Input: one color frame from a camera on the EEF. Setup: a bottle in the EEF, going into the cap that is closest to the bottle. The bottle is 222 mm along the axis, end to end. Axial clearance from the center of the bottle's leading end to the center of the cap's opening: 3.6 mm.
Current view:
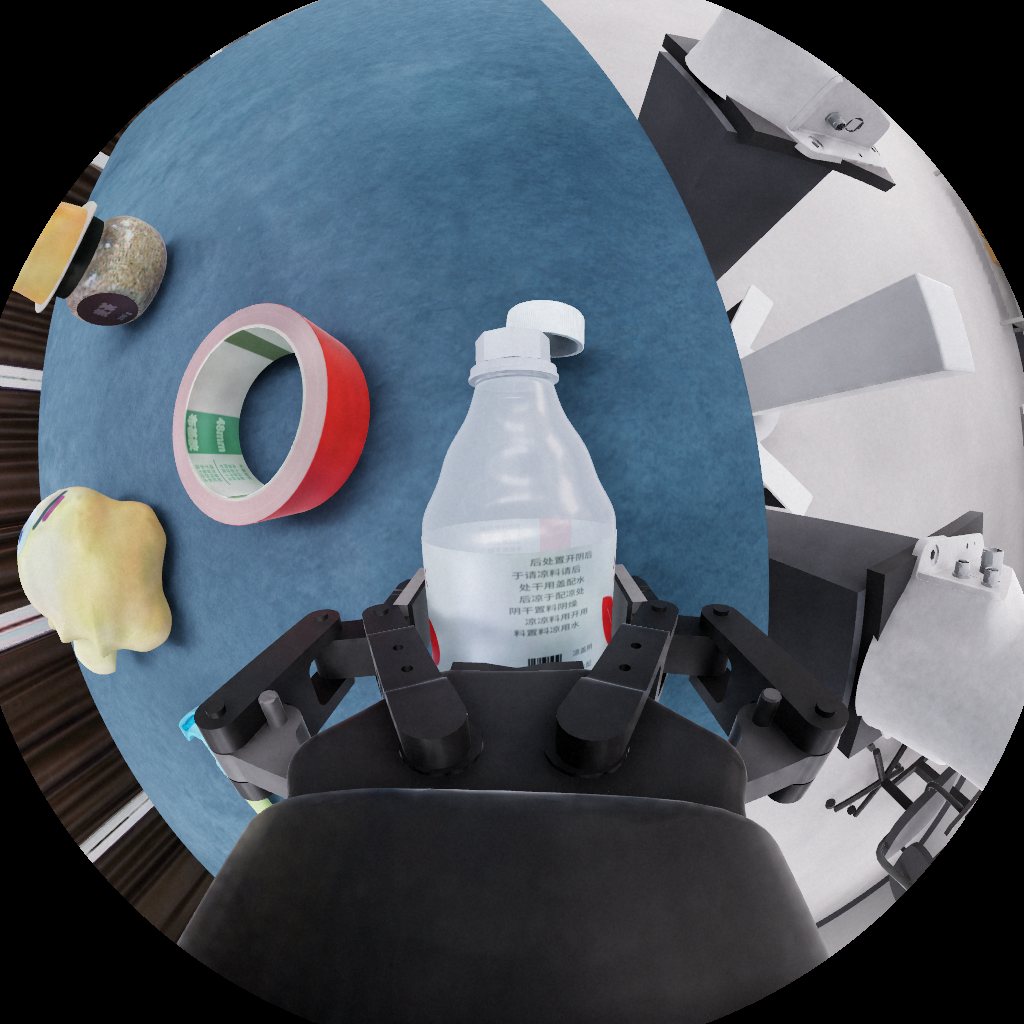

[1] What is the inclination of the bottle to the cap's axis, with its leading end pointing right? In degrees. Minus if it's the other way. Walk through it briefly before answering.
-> Leading end at [512, 339]
50 mm back along its center line: [516, 476]
If it were straight, that would be at [502, 476]
The difference has a component of 14.8 px right
At about 2.86 px/mm, that's 14.8 / 2.86 = 5.2 mm
Its back end leans asin(5.2 / 50) = 6° that way, so its leading end points left
Answer: -6
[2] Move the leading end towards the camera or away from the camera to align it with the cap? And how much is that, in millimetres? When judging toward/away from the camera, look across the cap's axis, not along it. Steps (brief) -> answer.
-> Leading end at [512, 339], cap at [544, 345]
Gap along the axis ≈ 3.6 mm
Pushed straight in, it lands at [513, 330]
Its miss has a component of 13.0 px towards the camera
Scale that way ≈ 0.88 px/mm
Offset = 13.0 / 0.88 = 14.8 mm
Answer: Away, 14.8 mm
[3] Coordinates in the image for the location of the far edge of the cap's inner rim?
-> [542, 355]
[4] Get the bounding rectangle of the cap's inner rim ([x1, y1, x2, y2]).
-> [509, 333, 578, 356]
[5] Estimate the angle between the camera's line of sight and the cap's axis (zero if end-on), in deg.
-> 71°
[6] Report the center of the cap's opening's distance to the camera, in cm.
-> 15.6 cm
